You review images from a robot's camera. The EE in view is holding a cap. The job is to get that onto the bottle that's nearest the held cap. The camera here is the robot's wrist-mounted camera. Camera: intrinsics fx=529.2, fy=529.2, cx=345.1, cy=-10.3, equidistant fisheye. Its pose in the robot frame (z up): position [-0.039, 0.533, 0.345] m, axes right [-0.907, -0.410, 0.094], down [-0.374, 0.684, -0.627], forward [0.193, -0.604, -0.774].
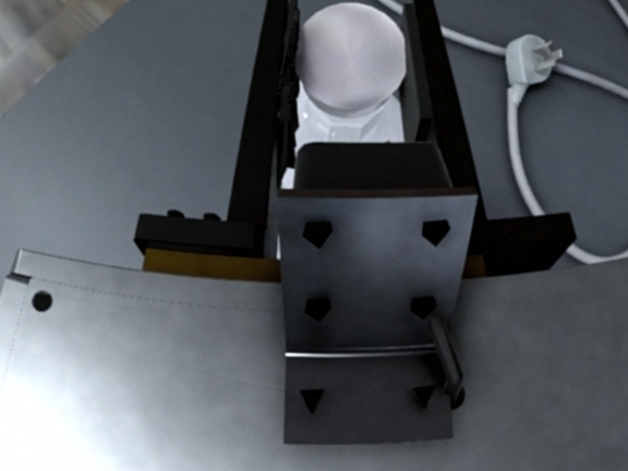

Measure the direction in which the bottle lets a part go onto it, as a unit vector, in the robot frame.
[0.00, 0.00, -1.00]

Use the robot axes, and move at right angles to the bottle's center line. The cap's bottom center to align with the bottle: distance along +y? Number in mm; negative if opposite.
4.9

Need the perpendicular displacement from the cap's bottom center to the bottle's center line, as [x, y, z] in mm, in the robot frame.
[-1.7, 4.9, 0.0]

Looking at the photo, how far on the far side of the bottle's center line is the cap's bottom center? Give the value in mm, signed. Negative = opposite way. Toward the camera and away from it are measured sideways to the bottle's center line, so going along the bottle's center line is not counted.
5.2

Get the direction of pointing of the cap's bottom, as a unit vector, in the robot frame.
[0.03, -0.19, -0.98]

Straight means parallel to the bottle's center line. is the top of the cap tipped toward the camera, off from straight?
yes

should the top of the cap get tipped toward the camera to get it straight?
no

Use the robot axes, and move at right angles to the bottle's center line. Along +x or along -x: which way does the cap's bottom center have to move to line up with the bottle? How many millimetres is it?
-x, 1.7 mm
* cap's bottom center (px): (348, 72)
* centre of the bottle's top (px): (345, 93)
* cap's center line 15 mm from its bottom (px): (350, 56)
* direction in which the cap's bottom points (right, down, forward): [-0.04, 0.47, 0.88]
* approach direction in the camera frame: [-0.09, 0.63, 0.77]
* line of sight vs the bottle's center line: 28°
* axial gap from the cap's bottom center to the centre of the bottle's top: 4.8 mm
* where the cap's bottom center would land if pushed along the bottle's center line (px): (347, 79)
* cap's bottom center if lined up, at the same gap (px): (347, 86)
